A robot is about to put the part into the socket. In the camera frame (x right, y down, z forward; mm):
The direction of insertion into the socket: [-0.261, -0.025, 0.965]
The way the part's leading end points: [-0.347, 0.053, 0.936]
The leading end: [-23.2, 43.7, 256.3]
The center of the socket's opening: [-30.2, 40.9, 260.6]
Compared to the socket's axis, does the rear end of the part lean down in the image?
no
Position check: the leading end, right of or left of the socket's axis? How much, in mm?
right, 5.7 mm
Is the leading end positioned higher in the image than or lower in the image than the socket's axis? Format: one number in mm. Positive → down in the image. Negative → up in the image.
2.7
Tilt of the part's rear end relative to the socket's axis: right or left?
right
